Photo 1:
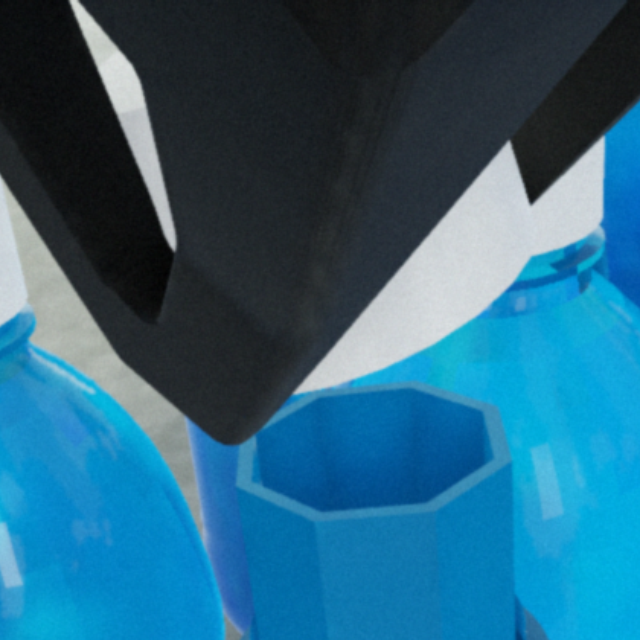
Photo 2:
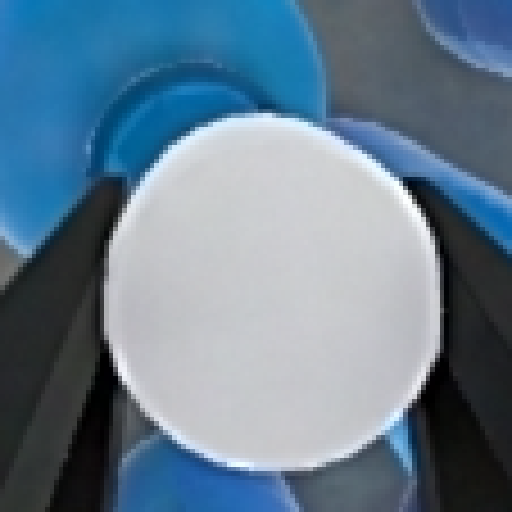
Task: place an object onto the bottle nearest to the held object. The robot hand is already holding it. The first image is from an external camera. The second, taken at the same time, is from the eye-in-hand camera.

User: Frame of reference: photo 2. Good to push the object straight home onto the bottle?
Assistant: No. Swing the object's rear end 13° right and 8° down in the image, pivoting on its leading end. Then guide it straight on.
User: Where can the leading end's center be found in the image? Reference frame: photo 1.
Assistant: (350, 289)
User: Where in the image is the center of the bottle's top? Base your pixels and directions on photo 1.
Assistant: (368, 445)
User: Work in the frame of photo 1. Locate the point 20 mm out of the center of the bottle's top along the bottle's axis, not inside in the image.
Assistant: (350, 235)
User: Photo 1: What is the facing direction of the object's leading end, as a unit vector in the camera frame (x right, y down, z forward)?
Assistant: [0.44, 0.75, 0.49]
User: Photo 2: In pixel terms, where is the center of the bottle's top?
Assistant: (231, 214)
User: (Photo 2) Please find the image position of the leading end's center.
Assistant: (260, 252)
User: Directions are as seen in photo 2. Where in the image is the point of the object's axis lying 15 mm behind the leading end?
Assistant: (268, 281)
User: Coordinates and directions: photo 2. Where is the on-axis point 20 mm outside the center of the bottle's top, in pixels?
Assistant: (275, 268)
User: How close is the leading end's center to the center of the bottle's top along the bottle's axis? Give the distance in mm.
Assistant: 15.3 mm
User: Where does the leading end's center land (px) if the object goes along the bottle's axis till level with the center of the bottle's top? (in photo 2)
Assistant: (228, 213)
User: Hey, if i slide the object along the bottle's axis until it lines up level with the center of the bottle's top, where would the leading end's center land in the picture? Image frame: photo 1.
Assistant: (364, 446)
